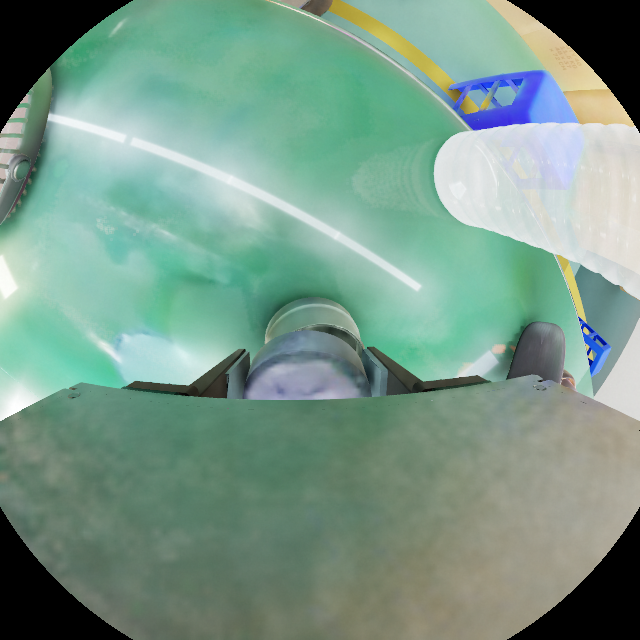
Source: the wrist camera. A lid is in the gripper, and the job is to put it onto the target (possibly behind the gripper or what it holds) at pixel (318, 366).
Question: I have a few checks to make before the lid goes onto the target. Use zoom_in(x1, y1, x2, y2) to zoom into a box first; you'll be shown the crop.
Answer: zoom_in(210, 250, 430, 470)
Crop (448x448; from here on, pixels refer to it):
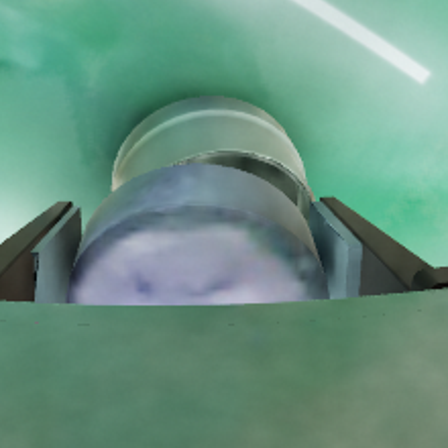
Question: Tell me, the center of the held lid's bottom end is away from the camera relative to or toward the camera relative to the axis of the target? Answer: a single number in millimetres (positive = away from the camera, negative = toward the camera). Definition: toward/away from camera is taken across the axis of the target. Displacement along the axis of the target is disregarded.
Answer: -1.7
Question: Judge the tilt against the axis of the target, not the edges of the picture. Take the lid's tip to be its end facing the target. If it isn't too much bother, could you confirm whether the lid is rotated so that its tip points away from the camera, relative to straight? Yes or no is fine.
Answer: Yes
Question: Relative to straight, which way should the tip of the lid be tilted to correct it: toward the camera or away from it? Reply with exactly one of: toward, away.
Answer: toward
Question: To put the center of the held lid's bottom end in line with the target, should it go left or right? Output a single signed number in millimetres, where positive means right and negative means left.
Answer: 8.1
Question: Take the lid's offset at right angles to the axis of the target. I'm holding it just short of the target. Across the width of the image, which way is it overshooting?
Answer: To the left.
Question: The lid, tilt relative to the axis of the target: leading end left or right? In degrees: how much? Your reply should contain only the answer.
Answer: 6° right
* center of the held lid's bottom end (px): x=197, y=268
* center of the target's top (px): x=220, y=237
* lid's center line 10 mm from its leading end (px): x=197, y=293
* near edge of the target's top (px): x=202, y=149
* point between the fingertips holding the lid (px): x=197, y=254
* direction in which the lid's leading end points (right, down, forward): [-0.05, -0.42, 0.91]
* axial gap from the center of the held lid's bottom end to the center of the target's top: 12.8 mm
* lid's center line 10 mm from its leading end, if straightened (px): x=202, y=294
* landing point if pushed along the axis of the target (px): x=191, y=239
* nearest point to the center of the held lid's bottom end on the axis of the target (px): x=228, y=266
